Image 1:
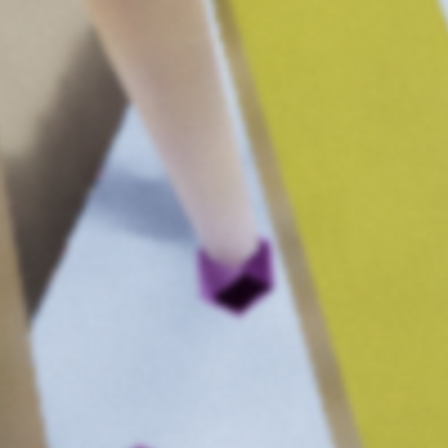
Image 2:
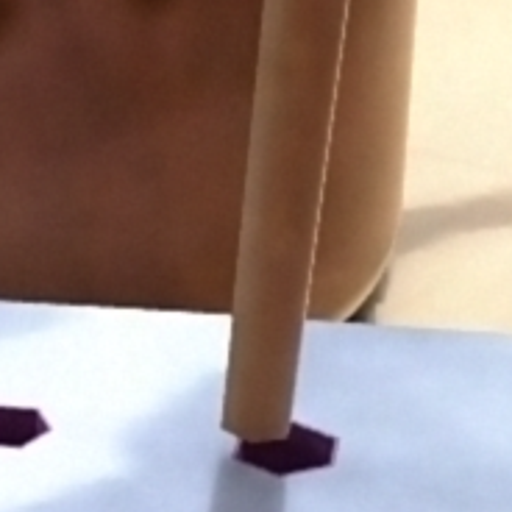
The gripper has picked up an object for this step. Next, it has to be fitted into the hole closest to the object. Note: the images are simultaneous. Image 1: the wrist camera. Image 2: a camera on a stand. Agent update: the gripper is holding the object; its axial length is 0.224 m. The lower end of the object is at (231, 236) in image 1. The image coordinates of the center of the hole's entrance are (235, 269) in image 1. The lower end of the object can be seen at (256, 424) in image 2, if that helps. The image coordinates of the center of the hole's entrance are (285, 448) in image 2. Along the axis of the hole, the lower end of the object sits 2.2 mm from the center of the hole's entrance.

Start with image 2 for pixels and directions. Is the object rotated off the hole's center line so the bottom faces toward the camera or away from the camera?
Toward

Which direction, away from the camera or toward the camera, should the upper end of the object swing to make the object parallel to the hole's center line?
Toward

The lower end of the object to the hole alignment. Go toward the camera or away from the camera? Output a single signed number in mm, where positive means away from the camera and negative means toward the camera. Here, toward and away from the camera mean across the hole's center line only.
0.9

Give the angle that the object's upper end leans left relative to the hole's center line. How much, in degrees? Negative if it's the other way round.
-4

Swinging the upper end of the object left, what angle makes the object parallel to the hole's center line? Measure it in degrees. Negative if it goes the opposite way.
4

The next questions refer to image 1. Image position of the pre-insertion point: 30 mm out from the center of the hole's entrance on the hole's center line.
(216, 191)

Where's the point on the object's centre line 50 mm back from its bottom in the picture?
(200, 148)

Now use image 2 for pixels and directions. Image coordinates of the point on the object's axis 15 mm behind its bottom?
(282, 205)

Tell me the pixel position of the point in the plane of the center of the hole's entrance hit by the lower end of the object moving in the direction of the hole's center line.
(255, 454)

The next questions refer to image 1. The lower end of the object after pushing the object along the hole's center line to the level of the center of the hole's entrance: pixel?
(232, 242)

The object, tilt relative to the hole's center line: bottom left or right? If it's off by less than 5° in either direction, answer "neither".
neither
